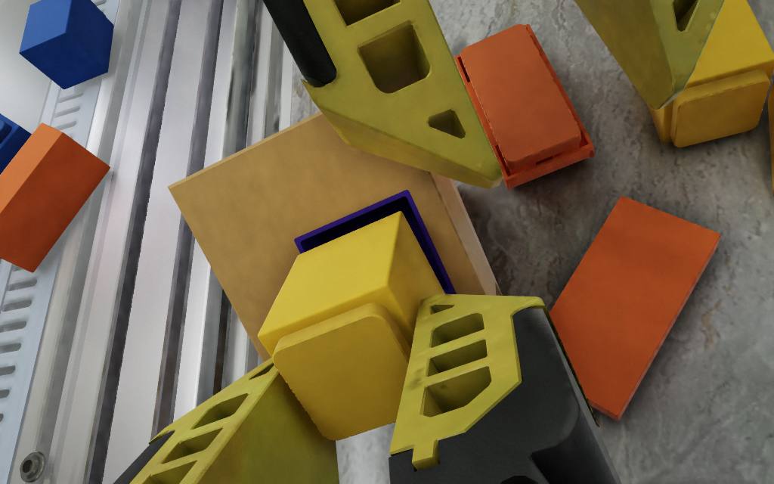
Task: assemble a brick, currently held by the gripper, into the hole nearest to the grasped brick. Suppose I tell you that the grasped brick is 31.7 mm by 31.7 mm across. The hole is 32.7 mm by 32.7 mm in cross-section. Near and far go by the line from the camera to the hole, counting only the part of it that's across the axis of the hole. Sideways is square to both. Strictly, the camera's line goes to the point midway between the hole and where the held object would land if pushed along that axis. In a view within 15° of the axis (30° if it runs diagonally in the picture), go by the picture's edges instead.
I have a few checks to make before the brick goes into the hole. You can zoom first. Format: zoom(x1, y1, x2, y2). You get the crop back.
zoom(180, 60, 530, 410)
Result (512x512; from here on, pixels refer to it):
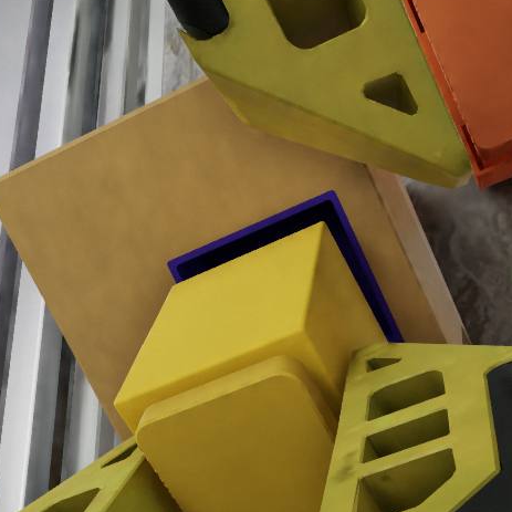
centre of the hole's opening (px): (288,310)
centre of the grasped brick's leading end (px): (285,324)
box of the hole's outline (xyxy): [175, 198, 402, 412]
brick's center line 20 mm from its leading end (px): (272,382)
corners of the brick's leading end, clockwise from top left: (171,286), (324,219), (399,362), (251,417)
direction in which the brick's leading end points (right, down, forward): [0.10, -0.43, 0.90]
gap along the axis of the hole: 3.0 mm
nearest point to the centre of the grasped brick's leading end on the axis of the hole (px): (285,315)
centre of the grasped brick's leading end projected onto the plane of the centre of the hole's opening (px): (288,318)
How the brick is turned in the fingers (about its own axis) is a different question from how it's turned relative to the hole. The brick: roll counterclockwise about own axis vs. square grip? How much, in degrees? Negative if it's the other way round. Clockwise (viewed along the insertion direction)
1
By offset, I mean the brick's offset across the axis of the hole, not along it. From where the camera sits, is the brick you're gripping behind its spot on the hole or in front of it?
Behind
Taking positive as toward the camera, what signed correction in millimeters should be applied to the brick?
+1.5 mm
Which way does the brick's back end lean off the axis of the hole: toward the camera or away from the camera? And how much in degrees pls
away, 7°
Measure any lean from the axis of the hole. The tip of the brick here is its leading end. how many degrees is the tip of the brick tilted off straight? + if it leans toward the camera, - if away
+7°
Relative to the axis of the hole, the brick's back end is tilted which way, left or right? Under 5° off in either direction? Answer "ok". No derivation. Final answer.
right
